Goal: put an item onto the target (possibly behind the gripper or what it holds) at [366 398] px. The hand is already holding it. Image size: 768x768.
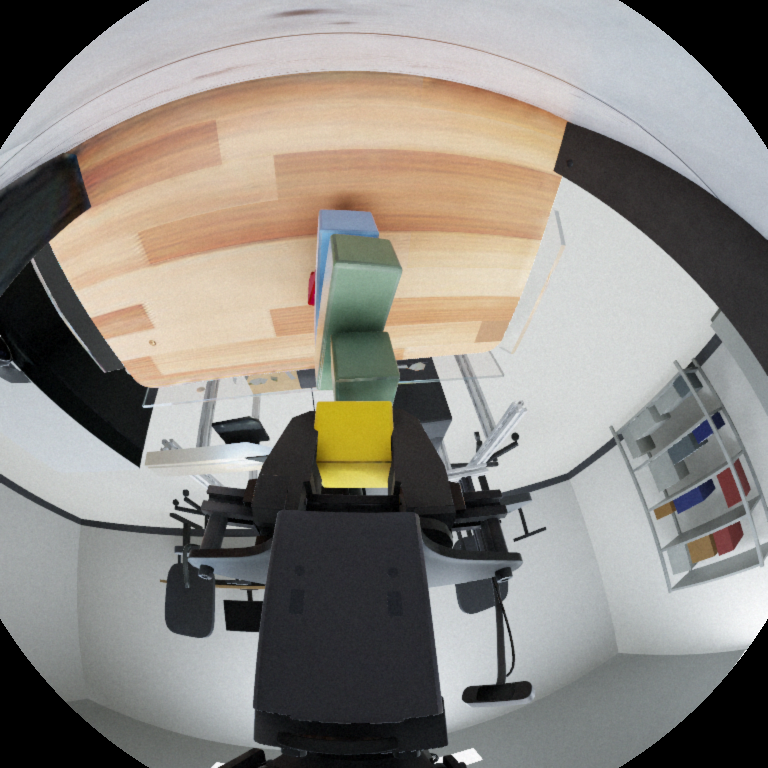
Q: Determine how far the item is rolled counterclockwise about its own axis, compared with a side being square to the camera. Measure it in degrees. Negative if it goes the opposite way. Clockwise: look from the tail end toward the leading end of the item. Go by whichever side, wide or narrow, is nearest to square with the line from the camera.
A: 3
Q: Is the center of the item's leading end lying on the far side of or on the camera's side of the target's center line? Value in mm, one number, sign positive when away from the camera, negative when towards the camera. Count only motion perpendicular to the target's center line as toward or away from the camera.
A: -3.7
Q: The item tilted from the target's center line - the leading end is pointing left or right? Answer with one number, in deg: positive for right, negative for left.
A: 8
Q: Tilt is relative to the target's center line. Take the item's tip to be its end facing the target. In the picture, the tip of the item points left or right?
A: right
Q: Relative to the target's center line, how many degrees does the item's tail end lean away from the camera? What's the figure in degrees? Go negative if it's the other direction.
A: -1
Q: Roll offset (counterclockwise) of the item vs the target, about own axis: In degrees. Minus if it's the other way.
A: 5
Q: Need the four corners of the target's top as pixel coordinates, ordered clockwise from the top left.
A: x=334, y=380, x=401, y=376, x=391, y=412, x=335, y=417
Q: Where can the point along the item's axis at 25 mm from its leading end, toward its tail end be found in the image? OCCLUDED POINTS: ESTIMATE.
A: x=354, y=474
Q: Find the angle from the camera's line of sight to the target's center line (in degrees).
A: 56°
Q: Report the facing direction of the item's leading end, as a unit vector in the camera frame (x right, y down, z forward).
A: [-0.03, -0.79, 0.61]
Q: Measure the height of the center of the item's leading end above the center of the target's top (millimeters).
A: 12.4 mm
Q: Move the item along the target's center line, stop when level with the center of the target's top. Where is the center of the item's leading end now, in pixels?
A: x=352, y=395
